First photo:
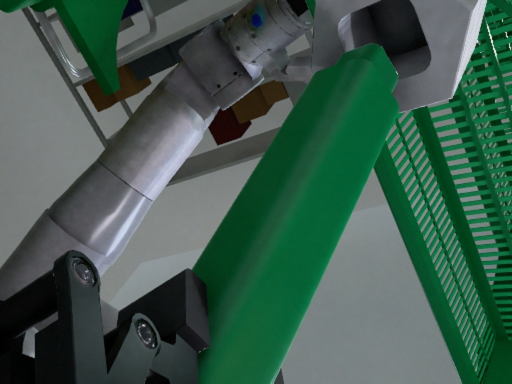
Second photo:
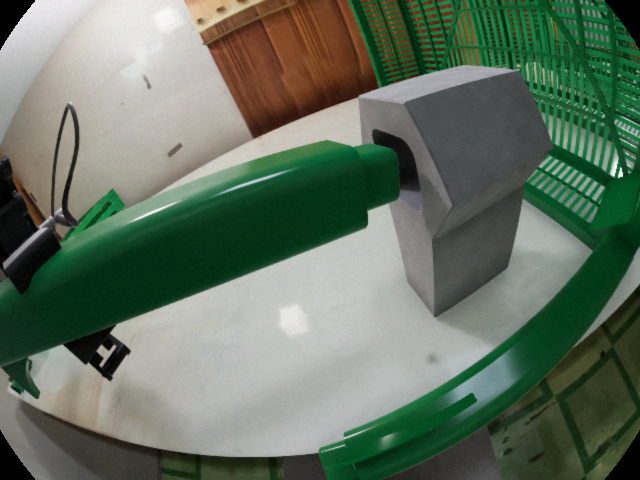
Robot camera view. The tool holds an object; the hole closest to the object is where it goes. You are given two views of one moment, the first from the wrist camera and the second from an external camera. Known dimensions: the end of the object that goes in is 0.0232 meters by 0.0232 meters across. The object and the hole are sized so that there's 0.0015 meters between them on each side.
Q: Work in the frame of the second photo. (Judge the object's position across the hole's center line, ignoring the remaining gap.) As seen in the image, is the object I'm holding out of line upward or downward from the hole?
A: upward
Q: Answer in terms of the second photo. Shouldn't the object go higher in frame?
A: No
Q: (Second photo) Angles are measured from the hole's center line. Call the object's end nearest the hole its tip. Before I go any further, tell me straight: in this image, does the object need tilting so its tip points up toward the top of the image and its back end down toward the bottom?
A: Yes
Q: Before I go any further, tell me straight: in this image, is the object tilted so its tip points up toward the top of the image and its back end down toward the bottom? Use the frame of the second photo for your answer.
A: No
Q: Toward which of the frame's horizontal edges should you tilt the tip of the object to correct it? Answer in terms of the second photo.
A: Toward the top edge
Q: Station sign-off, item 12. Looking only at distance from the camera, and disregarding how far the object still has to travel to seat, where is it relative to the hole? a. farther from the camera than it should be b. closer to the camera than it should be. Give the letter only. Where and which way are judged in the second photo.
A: b
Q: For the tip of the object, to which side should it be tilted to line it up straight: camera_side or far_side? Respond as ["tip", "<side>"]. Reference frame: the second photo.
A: ["tip", "camera_side"]
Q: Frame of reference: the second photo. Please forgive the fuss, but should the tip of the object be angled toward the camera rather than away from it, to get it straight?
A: Yes
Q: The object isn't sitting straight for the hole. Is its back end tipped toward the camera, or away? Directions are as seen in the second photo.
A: Toward
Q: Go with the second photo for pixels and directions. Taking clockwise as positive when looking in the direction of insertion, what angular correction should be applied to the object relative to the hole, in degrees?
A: 2.1°
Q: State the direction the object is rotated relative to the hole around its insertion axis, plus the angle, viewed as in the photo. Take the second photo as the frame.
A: counterclockwise, 2.1°
